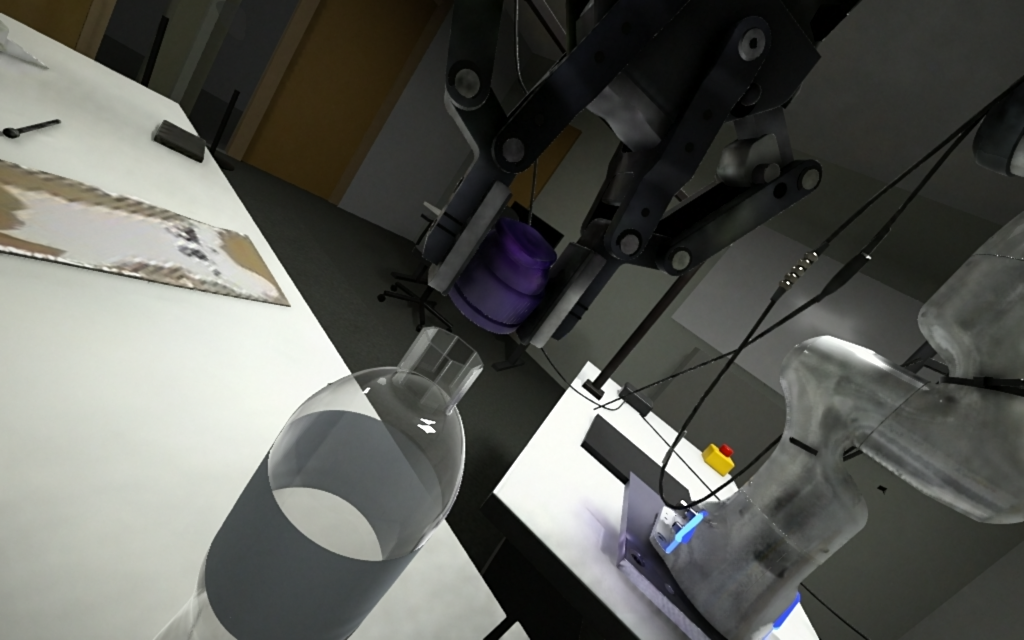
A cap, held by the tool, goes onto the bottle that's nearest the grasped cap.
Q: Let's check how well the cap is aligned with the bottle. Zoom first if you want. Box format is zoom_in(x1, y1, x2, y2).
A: zoom_in(340, 140, 590, 390)
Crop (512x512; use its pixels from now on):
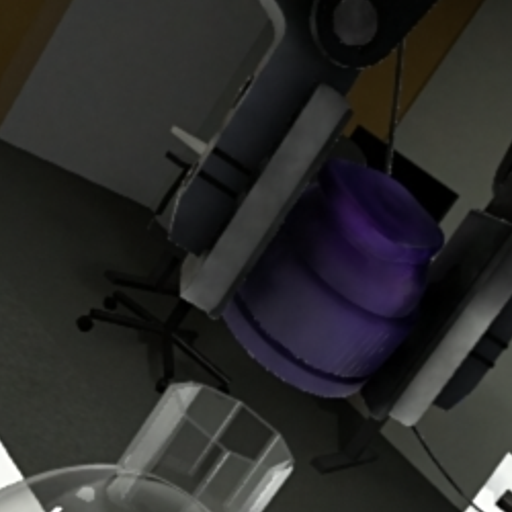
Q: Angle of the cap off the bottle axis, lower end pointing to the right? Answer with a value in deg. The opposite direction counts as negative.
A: -4
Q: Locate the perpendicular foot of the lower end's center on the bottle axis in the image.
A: (300, 329)
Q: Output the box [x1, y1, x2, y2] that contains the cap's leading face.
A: [213, 259, 365, 398]
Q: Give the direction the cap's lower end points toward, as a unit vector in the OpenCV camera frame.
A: [-0.60, 0.64, 0.49]
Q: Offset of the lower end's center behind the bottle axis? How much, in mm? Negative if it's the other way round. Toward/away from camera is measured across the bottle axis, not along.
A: -1
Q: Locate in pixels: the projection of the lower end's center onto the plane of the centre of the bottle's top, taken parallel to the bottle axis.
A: (225, 421)
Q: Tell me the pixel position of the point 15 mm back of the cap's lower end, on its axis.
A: (343, 266)
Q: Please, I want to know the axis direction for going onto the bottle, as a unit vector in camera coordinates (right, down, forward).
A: [-0.58, 0.79, 0.20]
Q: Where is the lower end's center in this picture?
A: (292, 326)
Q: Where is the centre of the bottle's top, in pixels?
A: (233, 423)
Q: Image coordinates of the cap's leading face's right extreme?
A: (364, 383)
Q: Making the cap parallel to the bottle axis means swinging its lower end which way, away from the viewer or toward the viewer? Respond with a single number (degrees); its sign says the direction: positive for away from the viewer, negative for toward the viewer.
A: -18
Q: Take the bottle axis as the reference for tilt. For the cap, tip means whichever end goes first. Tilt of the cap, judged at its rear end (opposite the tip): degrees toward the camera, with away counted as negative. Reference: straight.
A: 18°
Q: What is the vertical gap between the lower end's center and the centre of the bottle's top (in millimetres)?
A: 21
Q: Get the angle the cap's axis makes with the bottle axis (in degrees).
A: 19
